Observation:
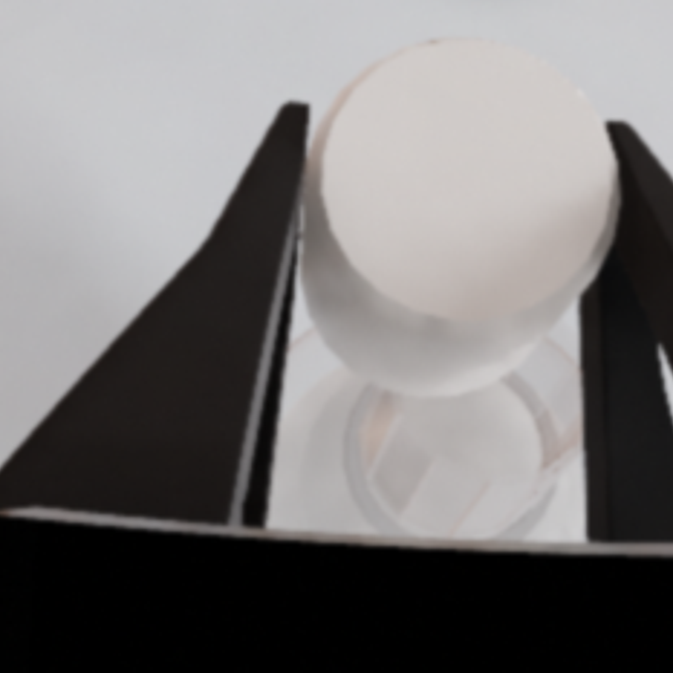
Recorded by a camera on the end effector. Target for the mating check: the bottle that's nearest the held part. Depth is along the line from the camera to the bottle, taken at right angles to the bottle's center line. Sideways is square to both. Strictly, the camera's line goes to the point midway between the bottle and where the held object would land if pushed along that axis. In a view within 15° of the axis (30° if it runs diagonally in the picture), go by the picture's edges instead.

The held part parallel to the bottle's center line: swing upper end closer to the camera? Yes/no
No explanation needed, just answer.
No
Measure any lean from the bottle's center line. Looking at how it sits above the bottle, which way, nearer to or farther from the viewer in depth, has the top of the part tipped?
Toward the viewer
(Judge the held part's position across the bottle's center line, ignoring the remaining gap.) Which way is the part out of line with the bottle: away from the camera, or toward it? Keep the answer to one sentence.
It is out of line away from the camera.
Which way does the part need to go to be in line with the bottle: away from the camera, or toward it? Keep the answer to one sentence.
It needs to go toward the camera.
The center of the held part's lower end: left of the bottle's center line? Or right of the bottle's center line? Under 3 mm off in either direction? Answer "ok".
Left
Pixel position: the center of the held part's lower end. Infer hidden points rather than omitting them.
[434, 259]
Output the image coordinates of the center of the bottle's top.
[496, 381]
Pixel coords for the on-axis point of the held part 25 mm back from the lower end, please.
[463, 189]
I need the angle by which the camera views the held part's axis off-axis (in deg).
20°
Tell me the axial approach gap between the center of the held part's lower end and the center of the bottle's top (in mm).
16 mm
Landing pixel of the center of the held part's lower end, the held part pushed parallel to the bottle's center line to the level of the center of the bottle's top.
[411, 317]
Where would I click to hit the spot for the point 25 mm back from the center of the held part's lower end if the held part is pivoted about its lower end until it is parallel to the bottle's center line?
[481, 147]
